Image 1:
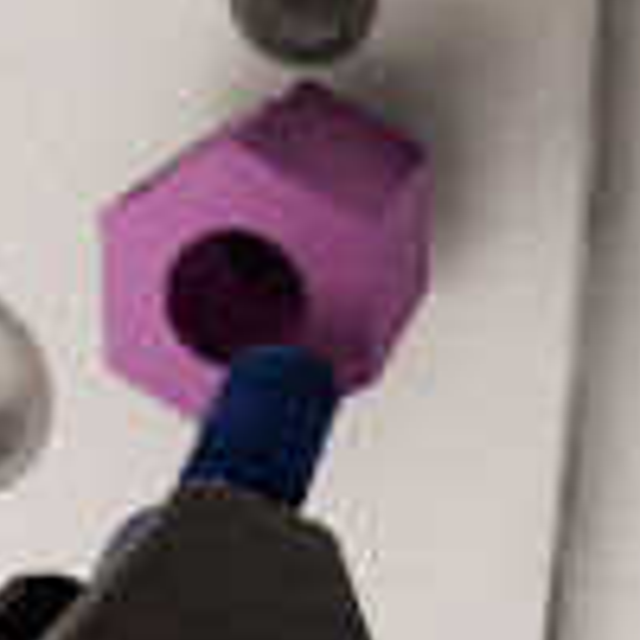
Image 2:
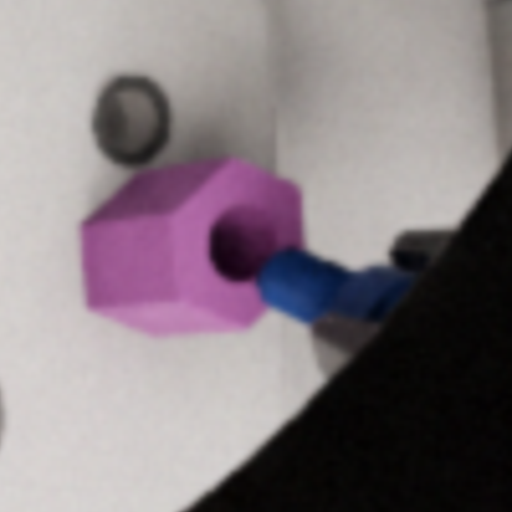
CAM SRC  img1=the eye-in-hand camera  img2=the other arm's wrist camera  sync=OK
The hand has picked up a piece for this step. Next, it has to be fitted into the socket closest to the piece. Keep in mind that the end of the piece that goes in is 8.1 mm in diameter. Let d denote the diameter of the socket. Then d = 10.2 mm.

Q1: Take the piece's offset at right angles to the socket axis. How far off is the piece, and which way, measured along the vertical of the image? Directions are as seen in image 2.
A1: 5.0 mm toward the bottom

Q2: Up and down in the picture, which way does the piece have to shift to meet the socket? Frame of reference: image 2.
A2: Up

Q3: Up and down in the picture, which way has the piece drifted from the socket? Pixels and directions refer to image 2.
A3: Down

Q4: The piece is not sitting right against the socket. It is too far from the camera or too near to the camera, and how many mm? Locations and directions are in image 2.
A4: Too far from the camera, by 4.4 mm.

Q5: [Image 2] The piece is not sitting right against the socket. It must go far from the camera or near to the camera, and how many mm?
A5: Near to the camera, by 4.4 mm.

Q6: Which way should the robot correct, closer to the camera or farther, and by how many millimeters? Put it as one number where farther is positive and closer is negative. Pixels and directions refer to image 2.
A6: -4.4 mm

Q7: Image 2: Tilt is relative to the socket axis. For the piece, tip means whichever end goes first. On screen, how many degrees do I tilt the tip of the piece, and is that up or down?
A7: 16°, down

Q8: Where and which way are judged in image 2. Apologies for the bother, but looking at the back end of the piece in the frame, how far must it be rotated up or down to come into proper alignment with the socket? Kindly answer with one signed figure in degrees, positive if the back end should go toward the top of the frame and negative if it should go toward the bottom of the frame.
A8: +16°
